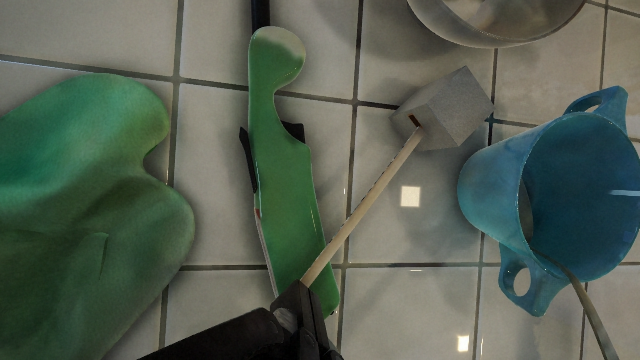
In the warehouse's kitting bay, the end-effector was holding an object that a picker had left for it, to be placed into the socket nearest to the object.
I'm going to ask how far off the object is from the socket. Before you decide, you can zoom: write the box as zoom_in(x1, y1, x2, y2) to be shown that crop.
zoom_in(360, 90, 460, 190)
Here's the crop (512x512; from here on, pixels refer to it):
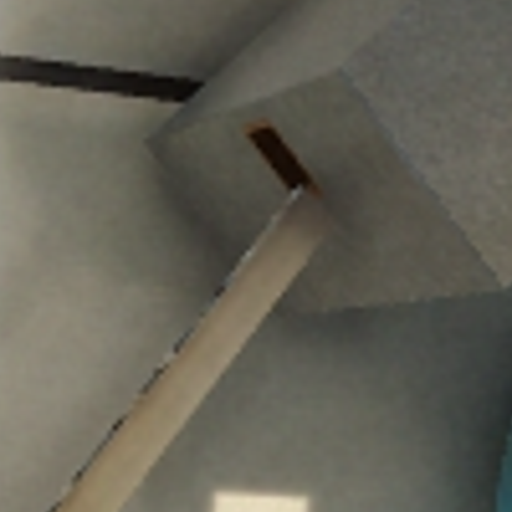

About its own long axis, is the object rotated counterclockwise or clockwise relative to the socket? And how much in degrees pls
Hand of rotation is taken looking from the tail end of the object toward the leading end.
Can't tell exactly from this view: probably between 31° clockwise and 13° counterclockwise. A closer look or another angle would help.

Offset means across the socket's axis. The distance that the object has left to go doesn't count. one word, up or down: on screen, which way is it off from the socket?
down

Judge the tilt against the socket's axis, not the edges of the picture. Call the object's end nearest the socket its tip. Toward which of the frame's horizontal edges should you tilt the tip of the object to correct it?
Toward the bottom edge

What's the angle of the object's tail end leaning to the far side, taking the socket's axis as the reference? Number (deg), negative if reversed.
-2

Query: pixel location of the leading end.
(317, 203)

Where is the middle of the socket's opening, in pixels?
(282, 161)

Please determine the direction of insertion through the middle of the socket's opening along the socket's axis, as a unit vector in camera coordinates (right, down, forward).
[0.72, -0.67, 0.16]

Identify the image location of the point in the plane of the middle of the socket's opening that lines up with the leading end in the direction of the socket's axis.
(323, 198)
